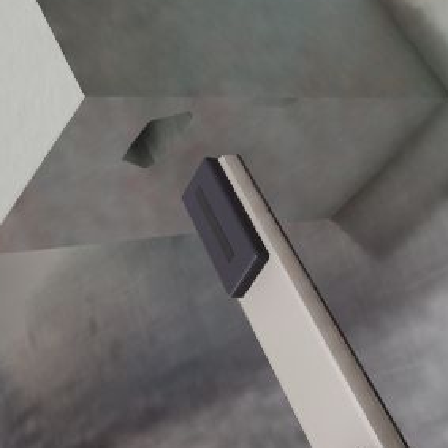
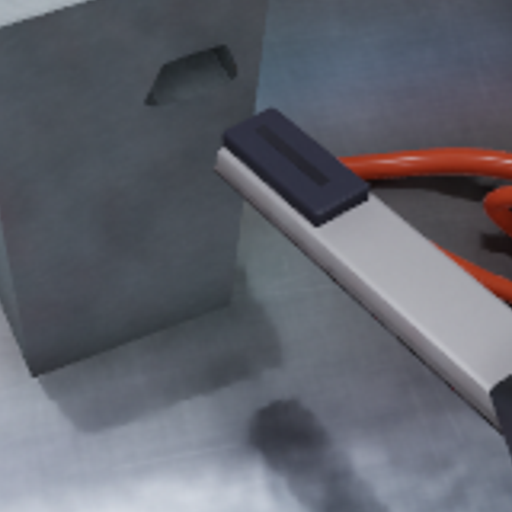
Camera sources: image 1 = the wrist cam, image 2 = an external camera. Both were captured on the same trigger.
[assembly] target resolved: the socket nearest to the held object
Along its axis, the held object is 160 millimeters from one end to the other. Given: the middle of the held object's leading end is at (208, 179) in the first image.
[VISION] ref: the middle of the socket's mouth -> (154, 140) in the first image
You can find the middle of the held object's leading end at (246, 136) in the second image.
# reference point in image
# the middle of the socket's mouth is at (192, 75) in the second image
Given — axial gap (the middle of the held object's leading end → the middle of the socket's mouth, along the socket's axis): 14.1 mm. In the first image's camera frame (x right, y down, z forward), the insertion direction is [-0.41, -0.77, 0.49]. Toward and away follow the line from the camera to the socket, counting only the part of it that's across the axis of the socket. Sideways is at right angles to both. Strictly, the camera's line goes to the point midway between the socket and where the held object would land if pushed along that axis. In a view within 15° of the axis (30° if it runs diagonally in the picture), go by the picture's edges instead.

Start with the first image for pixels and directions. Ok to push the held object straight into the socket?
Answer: Not yet. Tilt the held object's rear end 15 degrees further from the camera, pivoting on its leading end. Shift the held object 6 mm to the left. Then push it straight in.
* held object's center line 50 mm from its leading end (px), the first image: (310, 375)
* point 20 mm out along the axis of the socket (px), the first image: (195, 216)
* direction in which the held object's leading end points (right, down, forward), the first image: [-0.31, -0.64, 0.70]
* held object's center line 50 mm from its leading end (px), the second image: (430, 296)
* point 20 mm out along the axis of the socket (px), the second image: (238, 153)
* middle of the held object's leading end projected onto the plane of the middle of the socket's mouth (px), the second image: (213, 83)
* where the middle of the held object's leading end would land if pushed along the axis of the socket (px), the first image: (179, 126)
